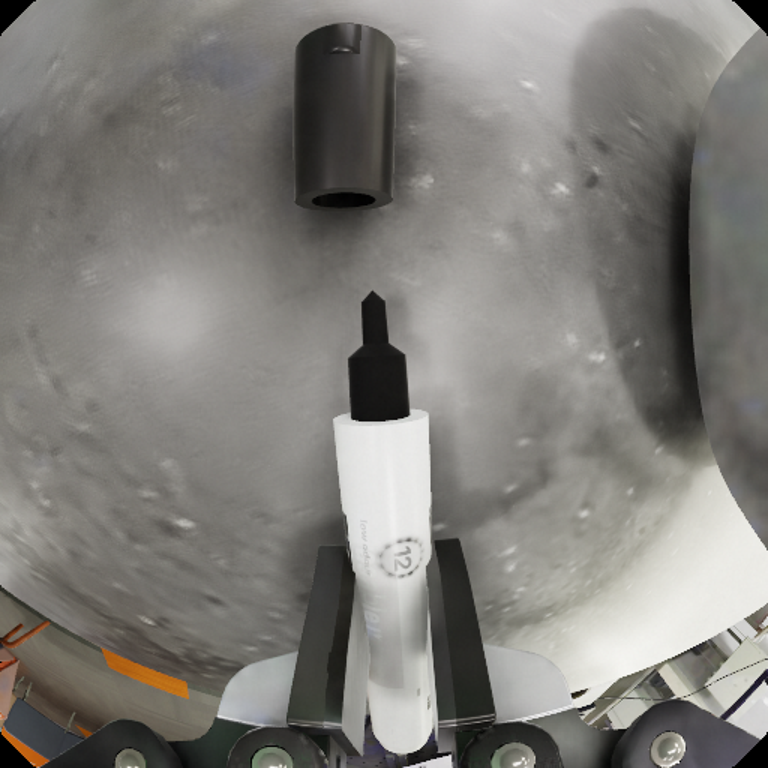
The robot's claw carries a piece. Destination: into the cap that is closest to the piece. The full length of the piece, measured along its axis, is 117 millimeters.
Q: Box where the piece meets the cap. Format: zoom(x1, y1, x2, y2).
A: zoom(220, 110, 570, 460)
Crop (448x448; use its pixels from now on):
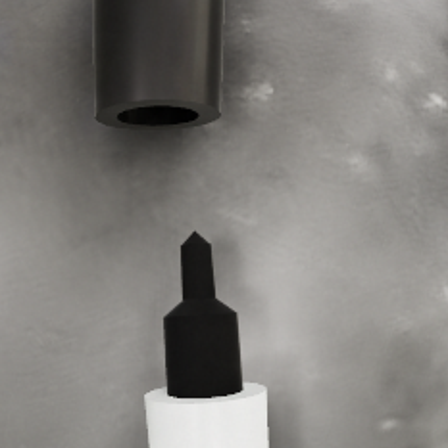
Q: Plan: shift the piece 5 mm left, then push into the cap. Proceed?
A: Not yet. Swing the piece's tail end 2.3° left and 10.5° to the far side, pivoting on its leading end. Then make that move, and slide it straight in.
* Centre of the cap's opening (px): (157, 116)
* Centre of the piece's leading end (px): (194, 230)
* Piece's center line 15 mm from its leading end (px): (202, 345)
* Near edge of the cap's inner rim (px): (156, 105)
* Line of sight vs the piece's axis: 79.5°
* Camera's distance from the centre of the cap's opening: 6.1 cm
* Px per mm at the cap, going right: 7.8
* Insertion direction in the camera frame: [-0.01, -0.97, -0.26]
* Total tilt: 10.8°
